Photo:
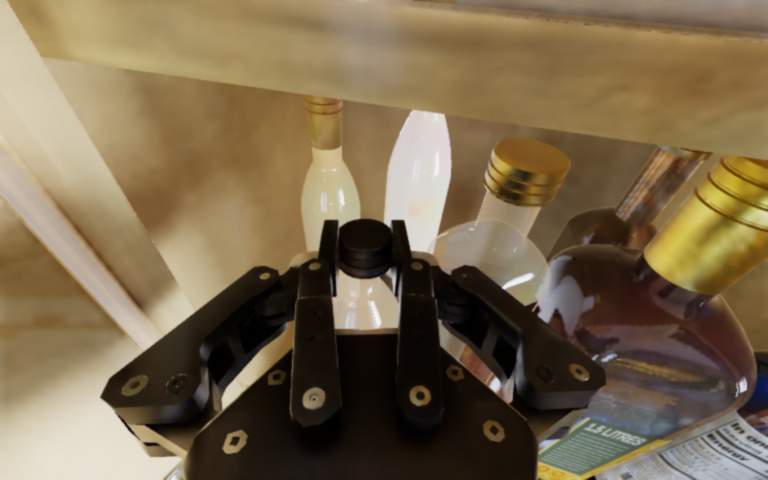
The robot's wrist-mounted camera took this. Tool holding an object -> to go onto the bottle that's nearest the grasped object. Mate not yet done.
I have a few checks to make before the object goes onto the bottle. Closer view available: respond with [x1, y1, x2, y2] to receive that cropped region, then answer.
[320, 200, 420, 300]
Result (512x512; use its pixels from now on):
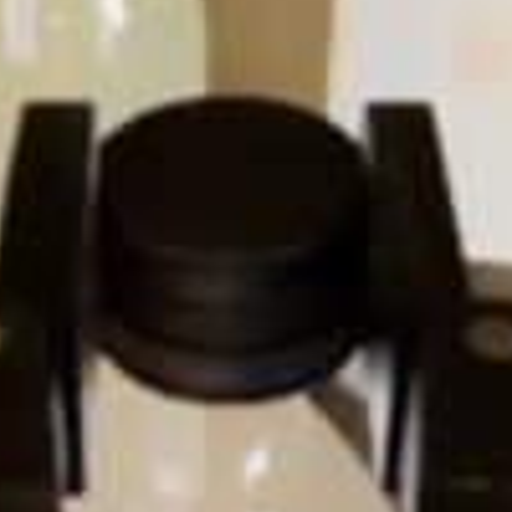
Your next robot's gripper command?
Tilt the object's tail end 7° toward the viewer, pivoting on its leading end. Move the object 3 mm to the left and 2 mm away from the viewer. Then guide it straight on.
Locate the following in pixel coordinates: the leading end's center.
(229, 313)
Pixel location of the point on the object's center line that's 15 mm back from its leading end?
(230, 199)
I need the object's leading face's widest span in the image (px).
277 px
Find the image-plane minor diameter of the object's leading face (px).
177 px
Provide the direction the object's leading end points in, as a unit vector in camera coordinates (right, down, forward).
[-0.04, 0.81, 0.58]
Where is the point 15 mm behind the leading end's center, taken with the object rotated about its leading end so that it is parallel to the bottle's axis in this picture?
(232, 210)
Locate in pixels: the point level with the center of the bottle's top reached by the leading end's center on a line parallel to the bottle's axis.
(229, 336)
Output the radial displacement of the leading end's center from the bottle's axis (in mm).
4 mm
